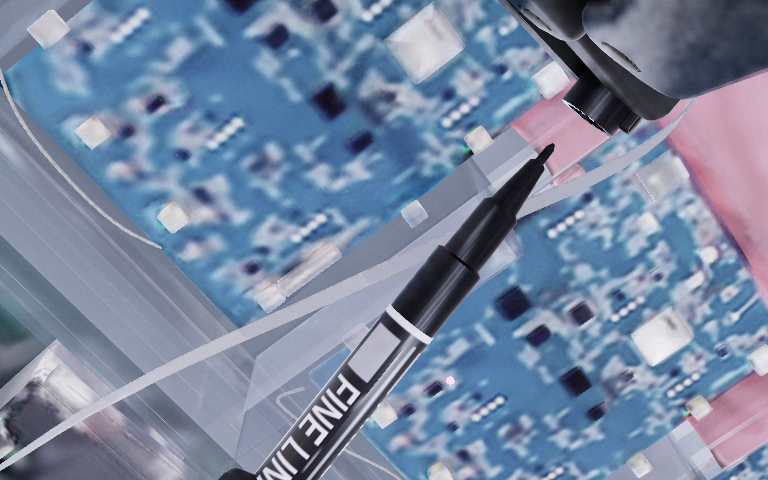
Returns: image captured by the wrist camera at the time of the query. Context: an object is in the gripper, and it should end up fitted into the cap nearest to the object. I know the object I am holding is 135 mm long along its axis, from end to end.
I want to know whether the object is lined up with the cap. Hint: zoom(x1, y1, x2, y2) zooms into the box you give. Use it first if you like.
zoom(430, 50, 660, 280)
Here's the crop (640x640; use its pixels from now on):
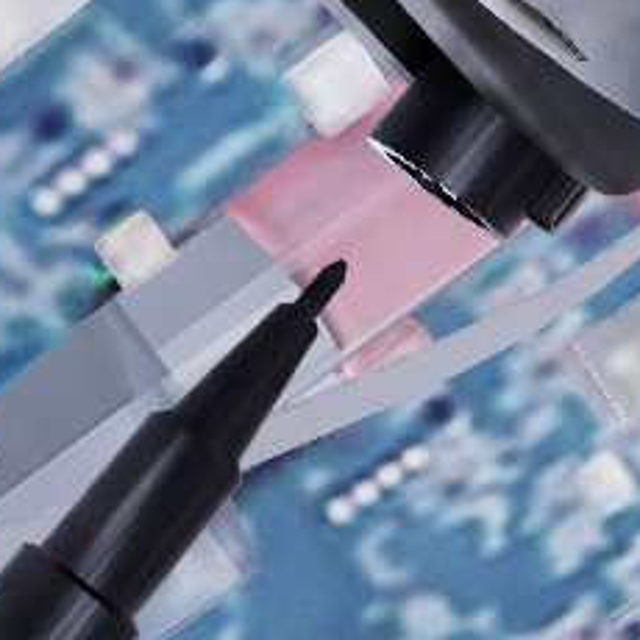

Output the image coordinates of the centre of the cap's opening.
[437, 189]

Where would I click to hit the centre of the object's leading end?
[344, 261]

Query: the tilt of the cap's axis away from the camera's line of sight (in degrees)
85

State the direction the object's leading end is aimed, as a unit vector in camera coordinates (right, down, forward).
[0.62, -0.78, -0.04]

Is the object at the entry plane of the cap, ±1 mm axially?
no

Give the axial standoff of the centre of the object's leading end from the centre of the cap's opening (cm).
0.7

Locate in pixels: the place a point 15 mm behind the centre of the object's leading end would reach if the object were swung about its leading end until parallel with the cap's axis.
[193, 446]

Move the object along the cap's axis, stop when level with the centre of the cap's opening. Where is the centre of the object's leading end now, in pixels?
[416, 173]

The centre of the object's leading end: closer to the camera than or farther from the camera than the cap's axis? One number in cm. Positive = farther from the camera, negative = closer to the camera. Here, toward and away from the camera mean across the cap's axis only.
0.0

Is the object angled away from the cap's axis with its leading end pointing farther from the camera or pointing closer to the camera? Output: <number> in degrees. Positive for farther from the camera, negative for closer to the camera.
9

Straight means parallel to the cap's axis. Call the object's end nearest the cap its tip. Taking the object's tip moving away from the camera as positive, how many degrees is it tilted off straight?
9°

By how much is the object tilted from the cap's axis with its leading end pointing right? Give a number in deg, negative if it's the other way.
-1

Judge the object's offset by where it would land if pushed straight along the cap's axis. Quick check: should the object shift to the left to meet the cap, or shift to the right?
It should shift to the right.

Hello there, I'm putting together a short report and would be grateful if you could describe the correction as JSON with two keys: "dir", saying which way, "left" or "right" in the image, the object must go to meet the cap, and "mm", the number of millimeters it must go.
{"dir": "right", "mm": 2}
